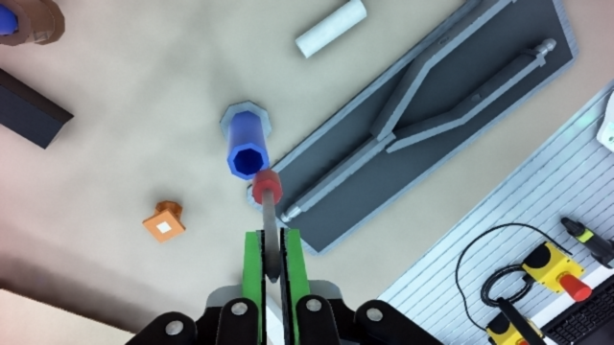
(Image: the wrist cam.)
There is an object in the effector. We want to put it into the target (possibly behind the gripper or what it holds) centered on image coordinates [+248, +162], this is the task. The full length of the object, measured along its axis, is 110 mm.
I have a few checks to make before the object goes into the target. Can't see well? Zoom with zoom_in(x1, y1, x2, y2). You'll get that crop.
zoom_in(190, 120, 320, 250)
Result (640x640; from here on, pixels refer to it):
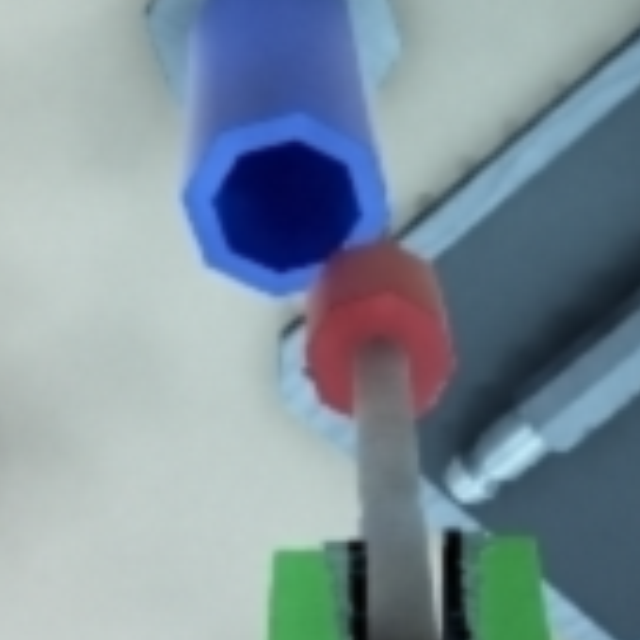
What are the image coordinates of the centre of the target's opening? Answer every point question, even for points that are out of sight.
(287, 207)
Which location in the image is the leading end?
(375, 302)
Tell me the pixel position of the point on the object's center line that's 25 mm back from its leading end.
(380, 373)
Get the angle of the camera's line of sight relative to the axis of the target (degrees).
26
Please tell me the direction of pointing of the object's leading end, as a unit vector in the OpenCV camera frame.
[-0.13, -0.33, 0.93]
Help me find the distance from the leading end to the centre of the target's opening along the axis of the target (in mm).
31.9
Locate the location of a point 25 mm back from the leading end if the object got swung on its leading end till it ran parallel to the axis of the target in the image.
(390, 397)
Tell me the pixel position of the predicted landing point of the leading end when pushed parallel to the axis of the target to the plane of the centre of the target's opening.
(360, 204)
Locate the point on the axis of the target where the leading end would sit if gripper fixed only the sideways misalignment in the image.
(294, 307)
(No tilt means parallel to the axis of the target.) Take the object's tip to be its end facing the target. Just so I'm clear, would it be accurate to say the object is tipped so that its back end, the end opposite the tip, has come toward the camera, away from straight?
Yes
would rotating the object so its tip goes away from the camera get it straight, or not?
no
